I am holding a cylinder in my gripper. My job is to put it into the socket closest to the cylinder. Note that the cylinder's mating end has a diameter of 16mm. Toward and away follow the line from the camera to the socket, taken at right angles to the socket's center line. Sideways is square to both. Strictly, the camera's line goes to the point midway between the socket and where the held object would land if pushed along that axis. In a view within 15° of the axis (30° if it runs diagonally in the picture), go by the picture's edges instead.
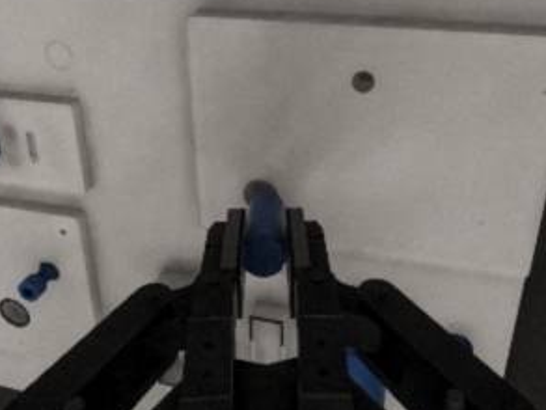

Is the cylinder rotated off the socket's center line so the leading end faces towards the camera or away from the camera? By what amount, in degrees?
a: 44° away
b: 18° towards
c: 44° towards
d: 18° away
d
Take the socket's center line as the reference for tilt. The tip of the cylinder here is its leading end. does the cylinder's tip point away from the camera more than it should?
yes
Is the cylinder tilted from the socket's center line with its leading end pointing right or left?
Left
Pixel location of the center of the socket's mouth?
(260, 196)
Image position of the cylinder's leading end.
(266, 208)
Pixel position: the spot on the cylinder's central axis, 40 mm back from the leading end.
(264, 245)
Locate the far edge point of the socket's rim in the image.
(253, 209)
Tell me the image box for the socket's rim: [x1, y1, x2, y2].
[243, 180, 278, 211]
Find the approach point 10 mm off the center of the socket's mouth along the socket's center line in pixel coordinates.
(254, 207)
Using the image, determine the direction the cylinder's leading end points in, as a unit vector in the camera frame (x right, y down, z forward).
[0.00, -0.19, 0.98]
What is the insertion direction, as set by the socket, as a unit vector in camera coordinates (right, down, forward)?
[0.25, -0.39, 0.89]
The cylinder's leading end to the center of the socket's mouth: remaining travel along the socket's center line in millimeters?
9.4 mm
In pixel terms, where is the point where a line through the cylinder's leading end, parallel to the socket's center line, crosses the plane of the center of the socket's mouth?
(272, 198)
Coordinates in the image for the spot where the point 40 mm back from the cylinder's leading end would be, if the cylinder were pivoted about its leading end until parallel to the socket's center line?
(238, 264)
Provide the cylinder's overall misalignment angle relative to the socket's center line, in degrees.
19°
